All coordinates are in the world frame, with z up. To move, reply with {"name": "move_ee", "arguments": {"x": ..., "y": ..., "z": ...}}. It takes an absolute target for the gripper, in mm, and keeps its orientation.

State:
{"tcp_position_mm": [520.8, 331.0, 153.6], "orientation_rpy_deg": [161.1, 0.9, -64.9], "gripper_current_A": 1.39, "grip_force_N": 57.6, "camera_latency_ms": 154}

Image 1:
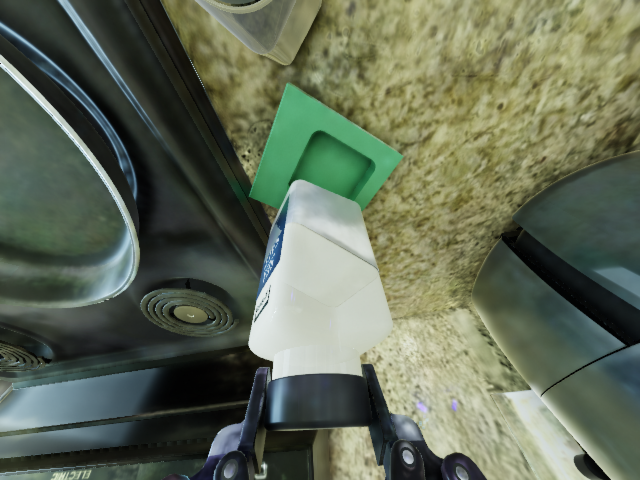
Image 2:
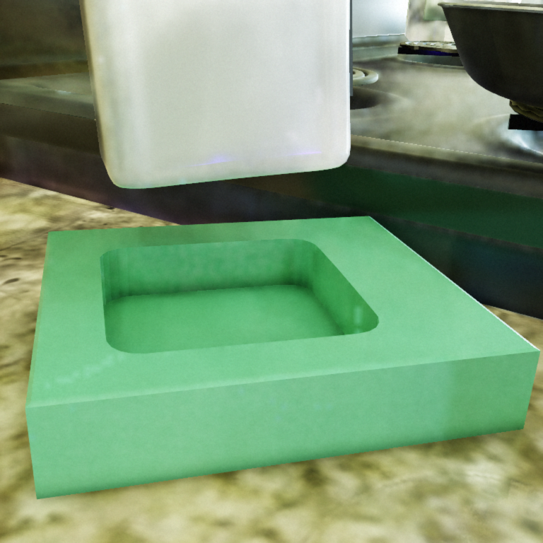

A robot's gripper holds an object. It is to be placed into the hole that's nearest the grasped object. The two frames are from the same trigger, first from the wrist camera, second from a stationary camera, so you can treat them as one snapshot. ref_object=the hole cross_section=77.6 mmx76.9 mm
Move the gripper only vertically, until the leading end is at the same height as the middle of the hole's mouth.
{"name": "move_ee", "arguments": {"x": 520.8, "y": 331.0, "z": 123.9}}
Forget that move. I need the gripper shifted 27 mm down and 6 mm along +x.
{"name": "move_ee", "arguments": {"x": 526.8, "y": 331.0, "z": 126.6}}
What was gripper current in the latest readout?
1.39 A
